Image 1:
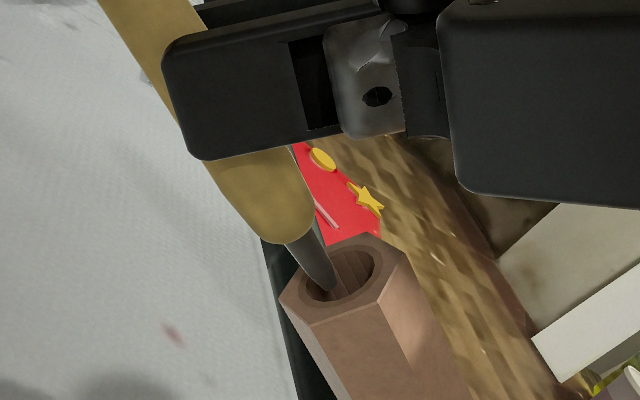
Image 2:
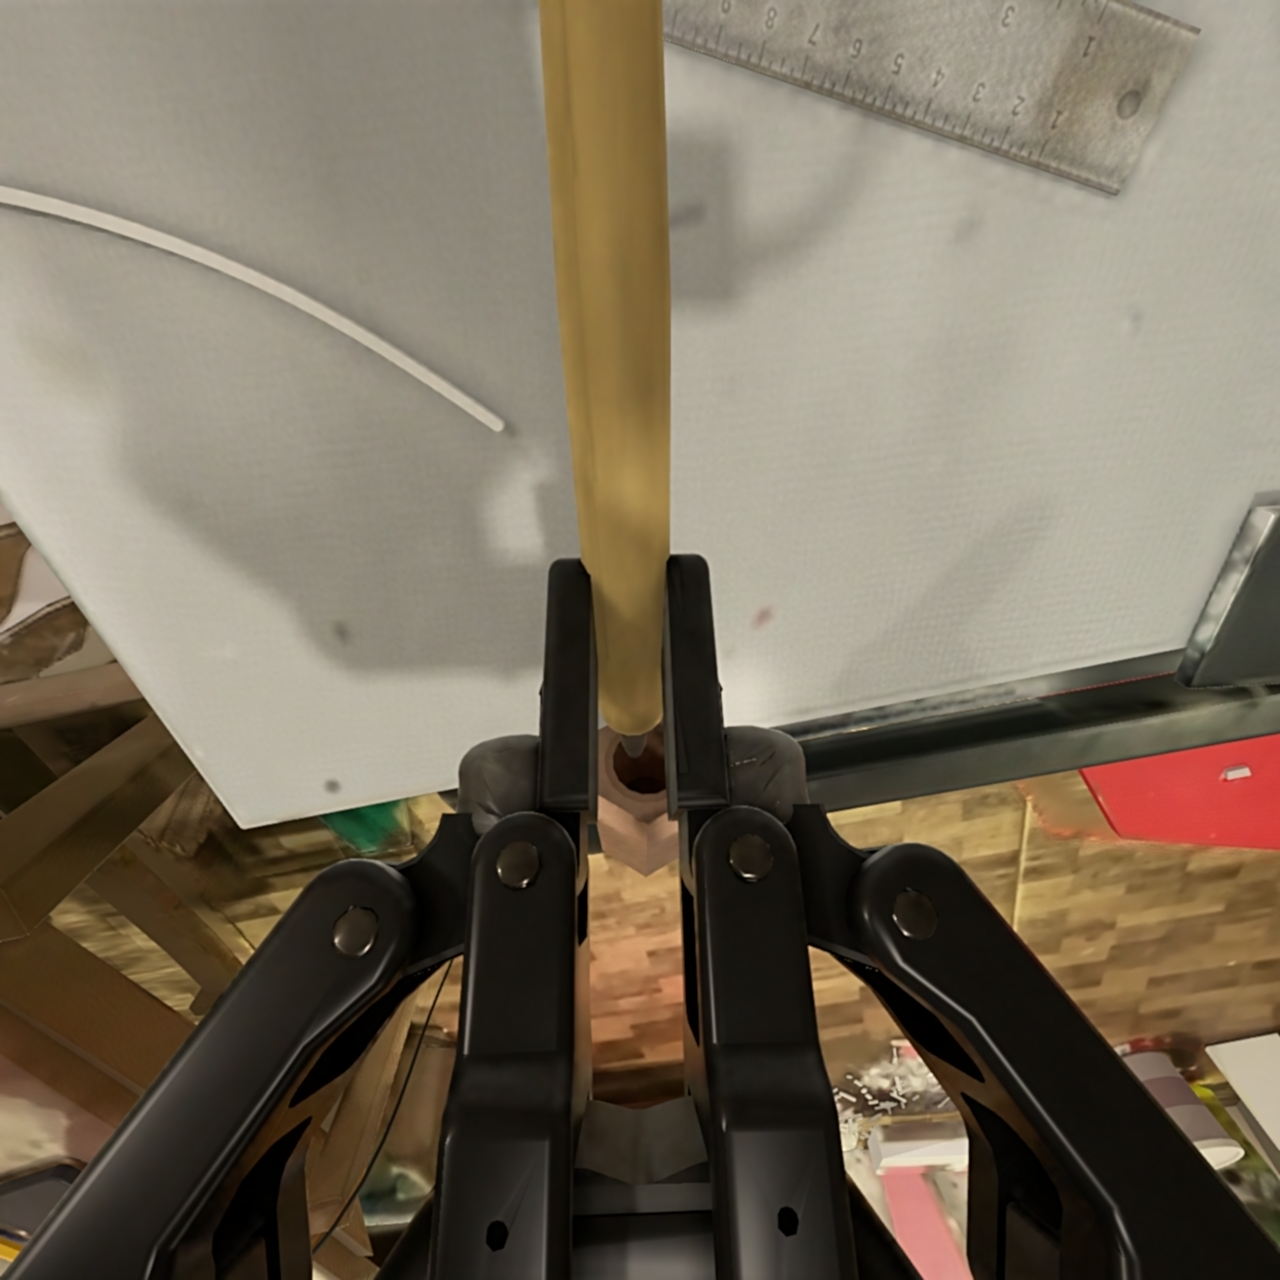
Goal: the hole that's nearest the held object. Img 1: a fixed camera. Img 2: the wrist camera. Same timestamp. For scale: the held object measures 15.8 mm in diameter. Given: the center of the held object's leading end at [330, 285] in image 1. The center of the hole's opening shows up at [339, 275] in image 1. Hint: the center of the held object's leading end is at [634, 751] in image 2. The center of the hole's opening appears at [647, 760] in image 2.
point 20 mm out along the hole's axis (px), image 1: [302, 205]
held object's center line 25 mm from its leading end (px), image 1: [274, 200]
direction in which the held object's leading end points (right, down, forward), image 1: [0.47, 0.75, 0.47]
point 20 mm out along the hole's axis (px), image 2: [647, 723]
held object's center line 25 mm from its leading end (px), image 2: [631, 694]
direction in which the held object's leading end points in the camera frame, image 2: [0.01, 0.63, 0.78]
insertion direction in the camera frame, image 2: [0.00, 0.57, 0.82]
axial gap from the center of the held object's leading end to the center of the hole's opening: 0.05 cm
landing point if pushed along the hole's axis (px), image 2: [634, 752]
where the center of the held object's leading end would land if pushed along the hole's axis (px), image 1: [331, 286]
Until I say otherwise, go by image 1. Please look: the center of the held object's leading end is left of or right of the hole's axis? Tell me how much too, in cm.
0.28 cm left
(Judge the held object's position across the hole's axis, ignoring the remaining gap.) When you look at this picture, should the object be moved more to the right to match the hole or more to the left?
right
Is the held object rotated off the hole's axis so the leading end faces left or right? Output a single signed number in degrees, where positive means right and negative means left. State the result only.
4
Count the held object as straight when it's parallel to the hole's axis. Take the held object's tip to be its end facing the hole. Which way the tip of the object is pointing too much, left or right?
It points too much to the right.
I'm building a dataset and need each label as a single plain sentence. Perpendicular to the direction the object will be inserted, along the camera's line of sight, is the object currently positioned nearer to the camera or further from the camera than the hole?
It is positioned nearer to the camera.
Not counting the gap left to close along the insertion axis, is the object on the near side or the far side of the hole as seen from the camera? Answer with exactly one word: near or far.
near
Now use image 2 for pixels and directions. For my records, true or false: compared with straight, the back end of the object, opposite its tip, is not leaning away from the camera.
False
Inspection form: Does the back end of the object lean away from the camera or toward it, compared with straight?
The back end leans 4° away from the camera.
